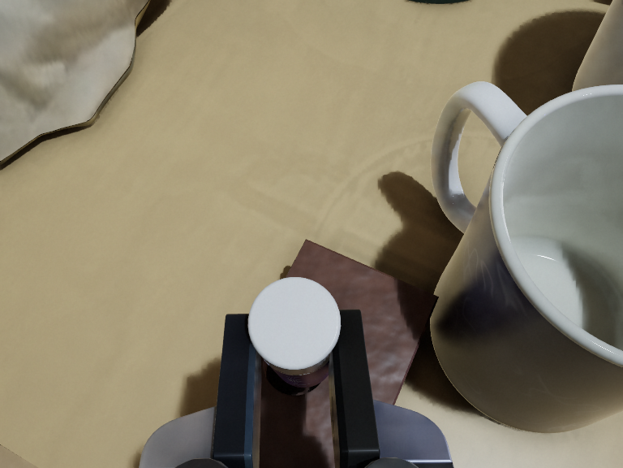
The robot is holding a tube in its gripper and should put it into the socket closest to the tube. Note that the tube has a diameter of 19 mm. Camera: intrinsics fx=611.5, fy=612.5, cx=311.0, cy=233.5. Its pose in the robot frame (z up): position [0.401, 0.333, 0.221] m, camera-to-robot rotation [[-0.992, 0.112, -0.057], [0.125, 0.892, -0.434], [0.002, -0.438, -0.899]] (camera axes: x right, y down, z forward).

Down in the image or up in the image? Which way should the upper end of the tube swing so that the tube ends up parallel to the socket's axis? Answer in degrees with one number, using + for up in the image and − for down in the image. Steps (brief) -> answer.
Bottom at (303,355)
50 mm back along its center line: (297,333)
If it were straight, that would be at (301,299)
The difference has a component of 32.8 px down in the image
At about 4.19 px/mm, that's 32.8 / 4.19 = 7.8 mm
Its upper end leans asin(7.8 / 50) = 9° that way, so its bottom points up in the image
Answer: 9
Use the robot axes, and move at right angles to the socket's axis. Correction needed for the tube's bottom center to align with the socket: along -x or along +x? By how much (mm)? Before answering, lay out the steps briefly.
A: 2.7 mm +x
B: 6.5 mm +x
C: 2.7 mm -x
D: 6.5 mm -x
Move right ≈ -2.6 mm, along [-0.99, 0.13, 0.00]
Move down in the image ≈ 0.8 mm, along [0.13, 0.99, 0.00]
x: -2.6 × -0.99 + 0.8 × 0.13 = 2.7 mm
Answer: A
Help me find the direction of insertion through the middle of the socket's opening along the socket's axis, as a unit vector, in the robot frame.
[0.00, 0.00, -1.00]
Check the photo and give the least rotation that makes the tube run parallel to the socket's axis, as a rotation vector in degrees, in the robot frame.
[9, -2, 0]
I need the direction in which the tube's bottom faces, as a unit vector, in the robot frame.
[-0.04, -0.15, -0.99]
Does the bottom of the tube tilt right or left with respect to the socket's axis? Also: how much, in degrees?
Right, 1 deg
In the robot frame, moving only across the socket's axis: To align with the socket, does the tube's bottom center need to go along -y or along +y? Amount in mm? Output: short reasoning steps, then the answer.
Move right ≈ -2.6 mm, along [-0.99, 0.13, 0.00]
Move down in the image ≈ 0.8 mm, along [0.13, 0.99, 0.00]
y: -2.6 × 0.13 + 0.8 × 0.99 = 0.5 mm
Answer: +y, 0.5 mm
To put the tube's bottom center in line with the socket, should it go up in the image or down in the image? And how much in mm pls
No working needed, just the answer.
Down, 0.8 mm
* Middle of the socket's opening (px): (295,362)
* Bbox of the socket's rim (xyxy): [263, 331, 327, 395]
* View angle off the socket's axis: 14 deg
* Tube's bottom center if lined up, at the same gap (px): (294,358)
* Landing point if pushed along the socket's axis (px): (303,360)
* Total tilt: 9 deg
